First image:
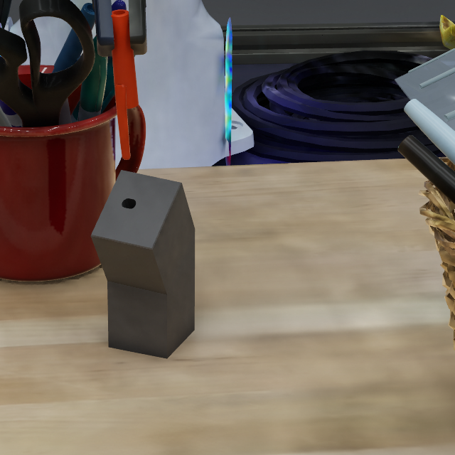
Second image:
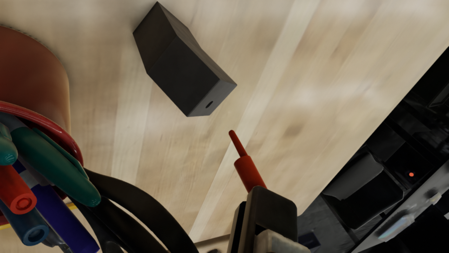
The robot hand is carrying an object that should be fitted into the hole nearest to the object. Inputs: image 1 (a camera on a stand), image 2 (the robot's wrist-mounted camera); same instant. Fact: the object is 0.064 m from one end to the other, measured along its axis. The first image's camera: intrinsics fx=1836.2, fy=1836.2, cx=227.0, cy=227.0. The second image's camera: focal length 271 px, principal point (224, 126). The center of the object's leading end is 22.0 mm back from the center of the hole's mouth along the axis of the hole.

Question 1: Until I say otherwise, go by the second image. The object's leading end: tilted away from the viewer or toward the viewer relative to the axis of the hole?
Away
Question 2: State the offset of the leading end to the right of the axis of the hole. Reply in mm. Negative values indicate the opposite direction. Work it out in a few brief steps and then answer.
Leading end at (230, 131), hole at (209, 104)
Gap along the axis ≈ 22.0 mm
Pushed straight in, it lands at (205, 104)
Its miss has a component of 2.6 px to the left
Scale that way ≈ 1.67 px/mm
Offset = 2.6 / 1.67 = 1.6 mm
Final answer: -1.6
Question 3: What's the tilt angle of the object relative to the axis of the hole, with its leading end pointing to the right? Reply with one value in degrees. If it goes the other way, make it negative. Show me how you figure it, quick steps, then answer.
Leading end at (230, 131)
30 mm back along its center line: (253, 174)
If it were straight, that would be at (267, 170)
The difference has a component of 12.4 px to the left
At about 1.88 px/mm, that's 12.4 / 1.88 = 6.6 mm
Its rear end leans asin(6.6 / 30) = 13° that way, so its leading end points to the right
Final answer: 13
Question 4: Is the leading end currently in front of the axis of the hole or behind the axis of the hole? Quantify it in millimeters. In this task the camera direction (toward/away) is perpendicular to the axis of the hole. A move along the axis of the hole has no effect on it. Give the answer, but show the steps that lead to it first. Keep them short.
The second image: leading end at (230, 131), hole at (209, 104)
The first image: leading end at (126, 159), hole at (129, 203)
Let g be the gap along the axis, d the offset away from the second image's camera, and s the offset to the right in the second image
s ≈ -1.6 mm
In the second image it looks 19.3 mm out along the axis: 0.96 g + 0.26 d = 19.3
In the first image it looks 4.8 mm across the axis (right is positive): -0.78 d + 0.63 s = 4.8
Solving: g = 22.1 mm, d = -7.4 mm
Final answer: 7.4 mm in front
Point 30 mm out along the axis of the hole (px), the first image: (115, 162)
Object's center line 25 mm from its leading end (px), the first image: (121, 104)
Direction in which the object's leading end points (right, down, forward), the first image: [0.06, 0.89, 0.44]
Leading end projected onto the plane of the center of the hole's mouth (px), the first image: (136, 189)
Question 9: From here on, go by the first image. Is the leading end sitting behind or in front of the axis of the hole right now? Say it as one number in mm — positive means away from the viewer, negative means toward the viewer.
5.9
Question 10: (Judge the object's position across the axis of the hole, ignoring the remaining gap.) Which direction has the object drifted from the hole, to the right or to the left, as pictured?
It has drifted to the right.
